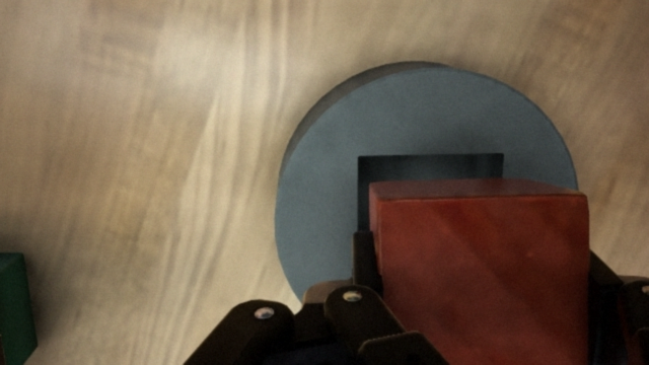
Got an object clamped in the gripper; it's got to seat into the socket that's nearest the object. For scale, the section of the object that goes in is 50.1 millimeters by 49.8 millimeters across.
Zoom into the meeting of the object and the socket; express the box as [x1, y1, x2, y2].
[270, 45, 590, 365]
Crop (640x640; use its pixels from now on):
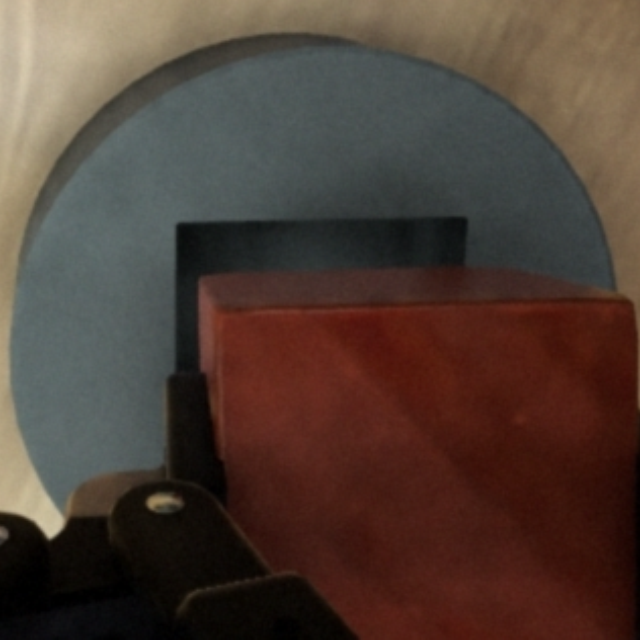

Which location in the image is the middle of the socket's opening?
[317, 359]

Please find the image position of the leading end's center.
[352, 419]

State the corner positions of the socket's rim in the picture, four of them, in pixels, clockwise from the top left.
[175, 222], [469, 215], [447, 485], [174, 494]

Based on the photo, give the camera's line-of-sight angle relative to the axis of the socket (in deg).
24

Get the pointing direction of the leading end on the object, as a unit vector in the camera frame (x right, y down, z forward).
[0.05, -0.09, 0.99]

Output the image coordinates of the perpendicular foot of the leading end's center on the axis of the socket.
[340, 394]

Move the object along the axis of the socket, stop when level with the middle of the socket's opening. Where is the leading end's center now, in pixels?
[328, 382]

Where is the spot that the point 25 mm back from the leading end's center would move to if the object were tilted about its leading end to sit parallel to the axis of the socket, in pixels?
[398, 489]

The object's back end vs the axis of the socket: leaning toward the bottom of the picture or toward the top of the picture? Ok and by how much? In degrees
11 deg up

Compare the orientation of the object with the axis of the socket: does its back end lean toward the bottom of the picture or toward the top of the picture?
Up

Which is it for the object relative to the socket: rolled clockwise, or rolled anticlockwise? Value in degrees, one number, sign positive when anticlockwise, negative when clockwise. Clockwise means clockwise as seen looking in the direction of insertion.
1

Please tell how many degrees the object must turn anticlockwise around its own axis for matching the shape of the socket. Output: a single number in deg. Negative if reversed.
-1

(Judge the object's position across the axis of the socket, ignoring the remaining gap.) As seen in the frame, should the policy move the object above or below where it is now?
Above

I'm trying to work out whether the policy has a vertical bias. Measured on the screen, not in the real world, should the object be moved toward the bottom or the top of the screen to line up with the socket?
Top

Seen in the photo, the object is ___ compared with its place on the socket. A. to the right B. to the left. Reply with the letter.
A

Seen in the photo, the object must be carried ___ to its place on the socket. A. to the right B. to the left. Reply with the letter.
B

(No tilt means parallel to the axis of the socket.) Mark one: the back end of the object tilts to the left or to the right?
left

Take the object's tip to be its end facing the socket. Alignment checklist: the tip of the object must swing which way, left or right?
left
